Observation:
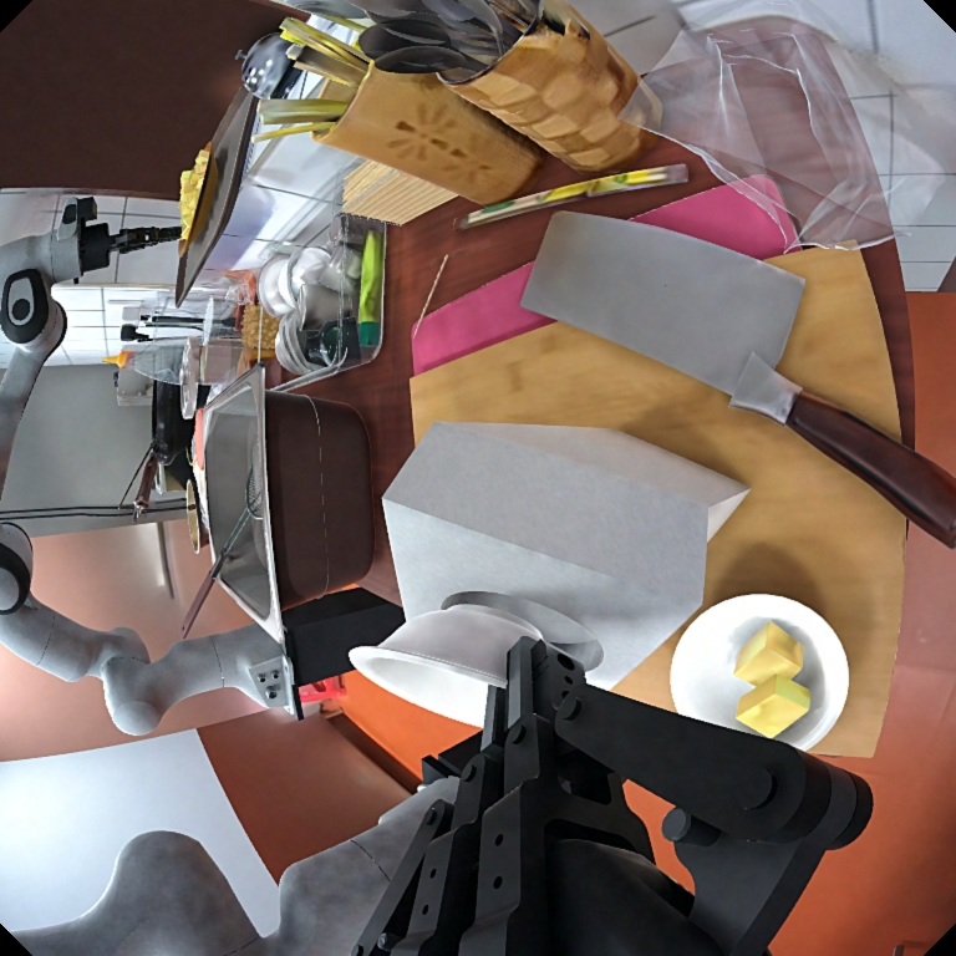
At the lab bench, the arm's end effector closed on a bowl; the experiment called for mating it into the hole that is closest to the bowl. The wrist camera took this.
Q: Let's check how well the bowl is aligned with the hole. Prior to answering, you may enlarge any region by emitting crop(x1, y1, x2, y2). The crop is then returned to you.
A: crop(280, 430, 680, 830)
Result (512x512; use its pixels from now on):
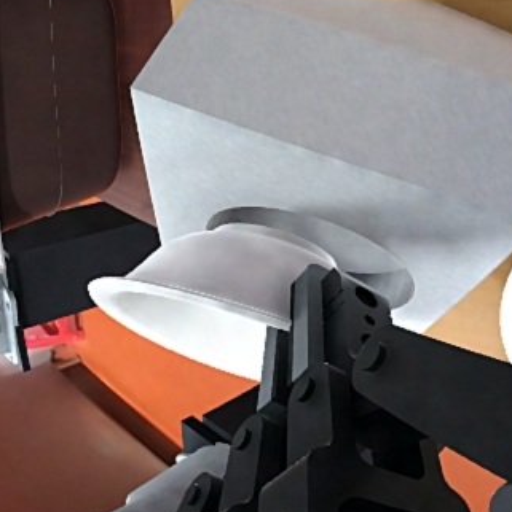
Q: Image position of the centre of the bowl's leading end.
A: [273, 254]
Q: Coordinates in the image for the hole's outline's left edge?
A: [206, 228]
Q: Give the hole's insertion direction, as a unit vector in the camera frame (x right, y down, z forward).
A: [0.36, -0.69, 0.63]
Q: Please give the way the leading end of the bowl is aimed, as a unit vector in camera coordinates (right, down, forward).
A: [0.30, -0.73, 0.61]
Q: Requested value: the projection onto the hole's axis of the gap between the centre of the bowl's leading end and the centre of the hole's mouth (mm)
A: 3.1 mm
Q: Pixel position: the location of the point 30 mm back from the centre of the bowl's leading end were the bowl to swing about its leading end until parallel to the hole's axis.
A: [238, 338]
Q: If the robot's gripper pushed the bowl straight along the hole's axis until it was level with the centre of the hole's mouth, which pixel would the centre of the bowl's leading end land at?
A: [277, 245]
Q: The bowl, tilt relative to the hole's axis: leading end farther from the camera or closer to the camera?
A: Closer
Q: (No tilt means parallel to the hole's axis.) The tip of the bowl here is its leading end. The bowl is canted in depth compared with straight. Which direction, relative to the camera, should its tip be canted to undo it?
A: Away from the camera
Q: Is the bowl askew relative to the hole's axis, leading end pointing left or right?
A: Left
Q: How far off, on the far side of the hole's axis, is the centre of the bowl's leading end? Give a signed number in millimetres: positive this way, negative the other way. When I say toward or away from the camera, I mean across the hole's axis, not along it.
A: -8.0
